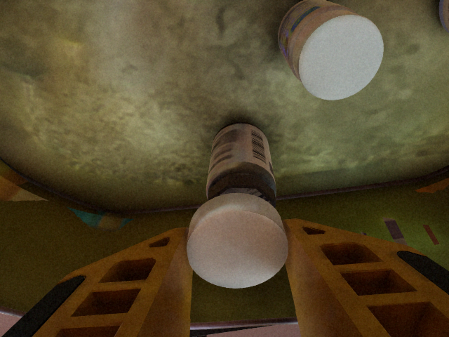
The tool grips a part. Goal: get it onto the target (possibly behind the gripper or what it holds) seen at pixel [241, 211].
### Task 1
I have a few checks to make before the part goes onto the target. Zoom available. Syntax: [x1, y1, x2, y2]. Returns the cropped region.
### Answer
[160, 160, 320, 320]
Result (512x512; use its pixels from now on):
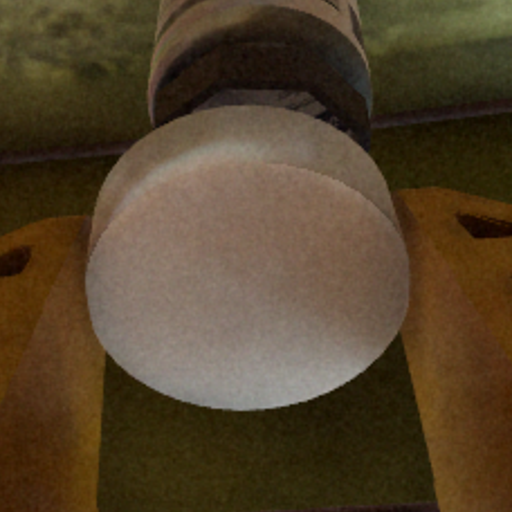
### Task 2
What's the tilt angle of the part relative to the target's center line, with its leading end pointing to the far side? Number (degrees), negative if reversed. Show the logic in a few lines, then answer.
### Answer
Leading end at (243, 229)
10 mm back along its center line: (248, 294)
If it were straight, that would be at (242, 304)
The difference has a component of 8.6 px to the near side
At about 6.38 px/mm, that's 8.6 / 6.38 = 1.3 mm
Its back end leans asin(1.3 / 10) = 7° that way, so its leading end points to the far side
Answer: 7
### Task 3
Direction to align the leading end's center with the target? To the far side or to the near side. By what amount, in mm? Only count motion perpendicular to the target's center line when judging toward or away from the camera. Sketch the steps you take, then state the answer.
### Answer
Leading end at (243, 229), target at (259, 163)
Gap along the axis ≈ 11.4 mm
Pushed straight on, it lands at (243, 158)
Its miss has a component of 4.8 px to the near side
Scale that way ≈ 6.05 px/mm
Offset = 4.8 / 6.05 = 0.8 mm
Answer: far side, 0.8 mm
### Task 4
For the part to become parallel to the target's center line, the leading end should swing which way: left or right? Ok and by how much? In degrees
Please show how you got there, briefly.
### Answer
Leading end at (243, 229)
10 mm back along its center line: (248, 294)
If it were straight, that would be at (242, 304)
The difference has a component of 5.4 px right
At about 9.89 px/mm, that's 5.4 / 9.89 = 0.5 mm
Its back end leans asin(0.5 / 10) = 3° that way, so its leading end points left
Answer: right, 3 deg
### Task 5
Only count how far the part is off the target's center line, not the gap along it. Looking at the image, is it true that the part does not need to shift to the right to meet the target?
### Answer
No
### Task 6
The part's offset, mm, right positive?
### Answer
-2.0 mm
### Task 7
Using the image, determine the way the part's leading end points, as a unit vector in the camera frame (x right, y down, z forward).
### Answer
[-0.01, -0.46, 0.89]
